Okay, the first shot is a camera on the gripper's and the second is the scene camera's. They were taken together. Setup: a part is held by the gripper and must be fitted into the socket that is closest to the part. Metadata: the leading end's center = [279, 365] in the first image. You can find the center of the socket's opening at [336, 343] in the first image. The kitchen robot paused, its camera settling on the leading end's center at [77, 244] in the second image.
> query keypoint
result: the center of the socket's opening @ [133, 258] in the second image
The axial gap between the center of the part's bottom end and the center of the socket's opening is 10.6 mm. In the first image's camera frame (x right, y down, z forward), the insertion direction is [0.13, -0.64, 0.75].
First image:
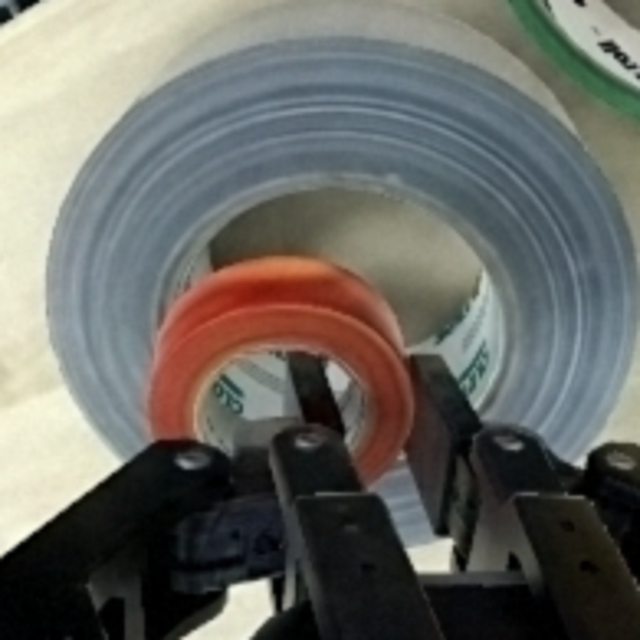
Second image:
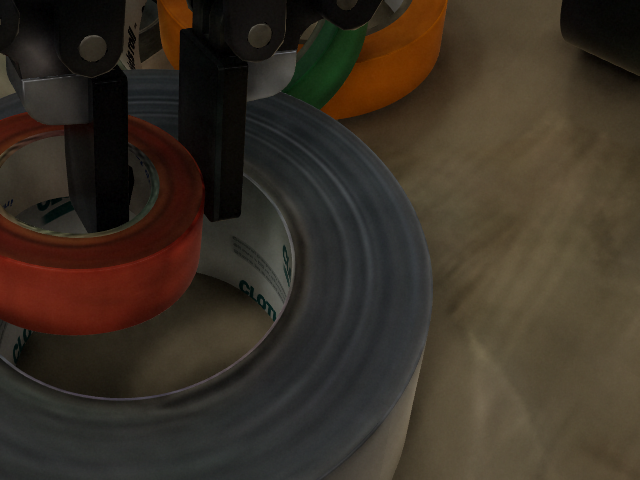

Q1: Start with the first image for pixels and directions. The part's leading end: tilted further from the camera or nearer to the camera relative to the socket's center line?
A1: Further
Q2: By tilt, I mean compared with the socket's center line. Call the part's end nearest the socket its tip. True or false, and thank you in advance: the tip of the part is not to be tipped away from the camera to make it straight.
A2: True
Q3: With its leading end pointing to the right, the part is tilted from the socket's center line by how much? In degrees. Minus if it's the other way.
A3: -9
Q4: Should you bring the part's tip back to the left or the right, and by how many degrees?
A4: The right, 9°
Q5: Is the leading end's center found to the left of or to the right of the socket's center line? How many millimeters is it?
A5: Left, 12 mm
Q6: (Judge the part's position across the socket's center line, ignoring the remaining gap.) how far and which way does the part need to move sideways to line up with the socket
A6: 12 mm right
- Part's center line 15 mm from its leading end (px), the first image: [283, 407]
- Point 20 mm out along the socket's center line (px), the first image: [331, 397]
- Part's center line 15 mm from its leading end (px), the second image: [77, 193]
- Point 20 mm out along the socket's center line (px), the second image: [124, 198]
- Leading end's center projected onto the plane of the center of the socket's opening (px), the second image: [84, 274]
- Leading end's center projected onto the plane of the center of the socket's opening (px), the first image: [284, 338]
